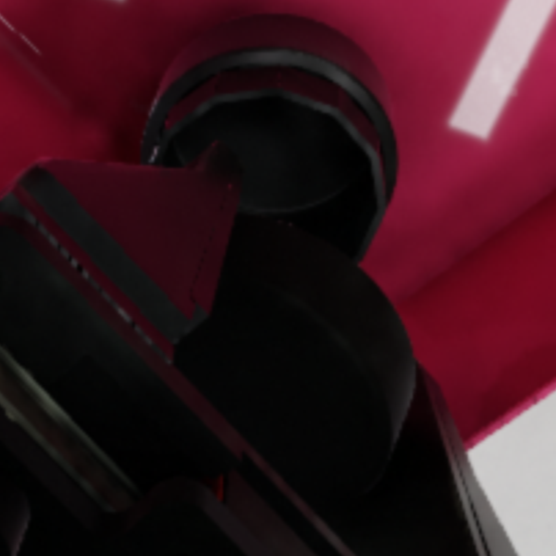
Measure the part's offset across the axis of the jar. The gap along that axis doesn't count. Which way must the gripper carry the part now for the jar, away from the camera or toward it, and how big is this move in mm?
Toward the camera, 13 mm.
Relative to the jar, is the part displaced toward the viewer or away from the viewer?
Away from the viewer
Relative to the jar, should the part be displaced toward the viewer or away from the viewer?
Toward the viewer
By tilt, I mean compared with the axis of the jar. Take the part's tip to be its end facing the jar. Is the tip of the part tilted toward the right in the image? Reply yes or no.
yes
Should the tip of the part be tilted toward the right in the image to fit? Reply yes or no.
no
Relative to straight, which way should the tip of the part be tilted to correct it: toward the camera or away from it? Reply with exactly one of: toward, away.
away
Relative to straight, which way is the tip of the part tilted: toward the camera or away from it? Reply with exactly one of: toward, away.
toward
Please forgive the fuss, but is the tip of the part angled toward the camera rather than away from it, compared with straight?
Yes
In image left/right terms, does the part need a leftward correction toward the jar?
Yes
